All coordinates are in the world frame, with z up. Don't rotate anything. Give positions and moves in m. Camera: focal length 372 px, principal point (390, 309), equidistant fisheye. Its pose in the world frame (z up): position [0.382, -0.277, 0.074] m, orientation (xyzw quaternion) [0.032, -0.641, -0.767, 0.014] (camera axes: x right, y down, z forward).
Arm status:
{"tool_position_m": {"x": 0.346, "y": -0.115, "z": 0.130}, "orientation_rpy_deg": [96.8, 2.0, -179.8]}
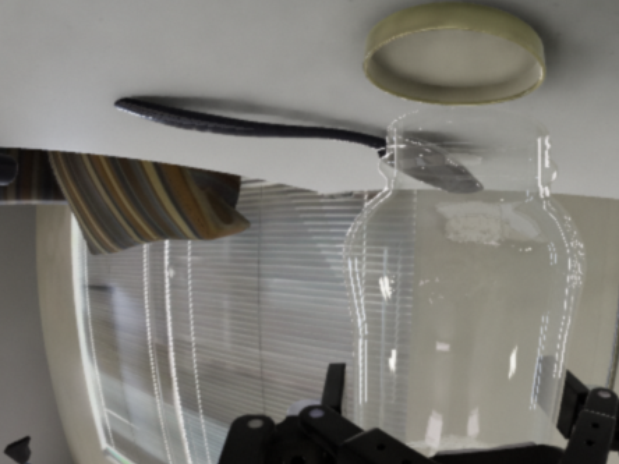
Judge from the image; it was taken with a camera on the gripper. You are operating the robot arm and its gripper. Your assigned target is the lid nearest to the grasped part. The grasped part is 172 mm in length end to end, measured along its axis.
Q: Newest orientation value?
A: [96.8, 2.0, -179.8]
